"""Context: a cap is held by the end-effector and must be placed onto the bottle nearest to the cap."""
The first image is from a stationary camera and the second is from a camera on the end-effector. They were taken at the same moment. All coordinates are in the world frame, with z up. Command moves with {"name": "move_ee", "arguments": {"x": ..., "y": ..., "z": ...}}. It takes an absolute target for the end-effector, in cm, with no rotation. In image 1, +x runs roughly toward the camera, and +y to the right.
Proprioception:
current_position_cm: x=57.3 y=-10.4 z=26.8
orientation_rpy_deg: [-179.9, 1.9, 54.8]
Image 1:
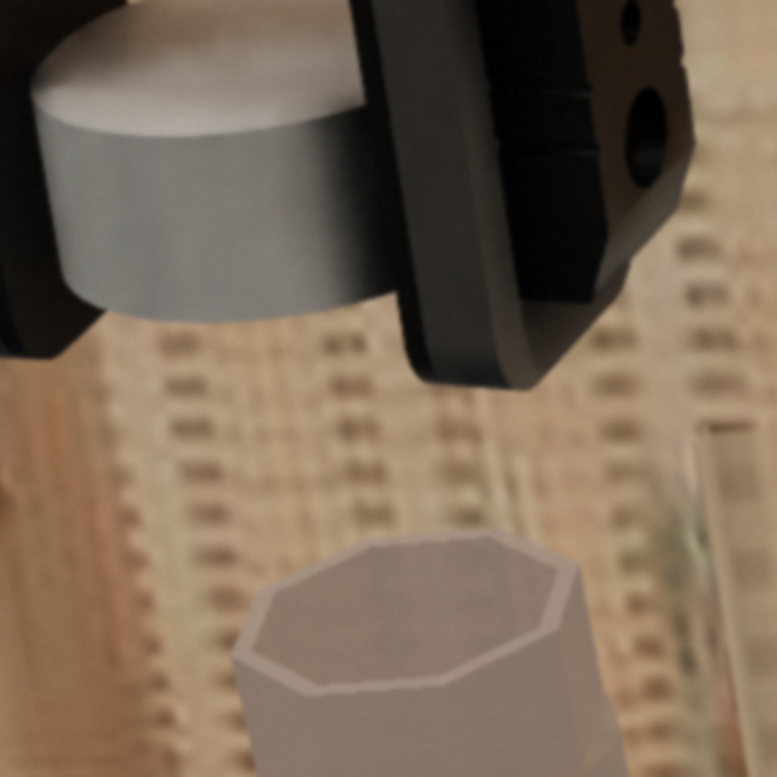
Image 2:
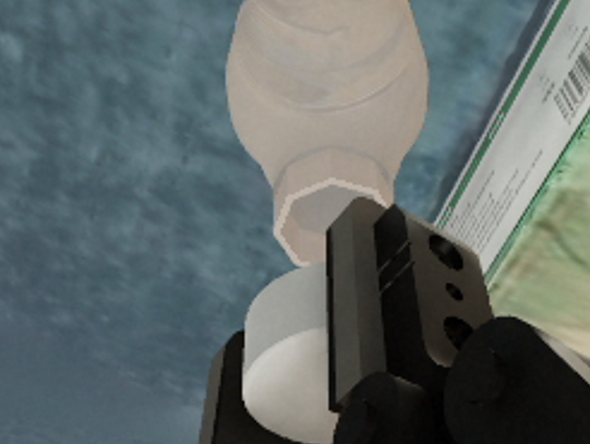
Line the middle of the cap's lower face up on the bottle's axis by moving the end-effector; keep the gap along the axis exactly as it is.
{"name": "move_ee", "arguments": {"x": 57.2, "y": -10.1, "z": 26.8}}

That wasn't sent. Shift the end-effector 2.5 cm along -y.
{"name": "move_ee", "arguments": {"x": 57.3, "y": -12.9, "z": 26.8}}
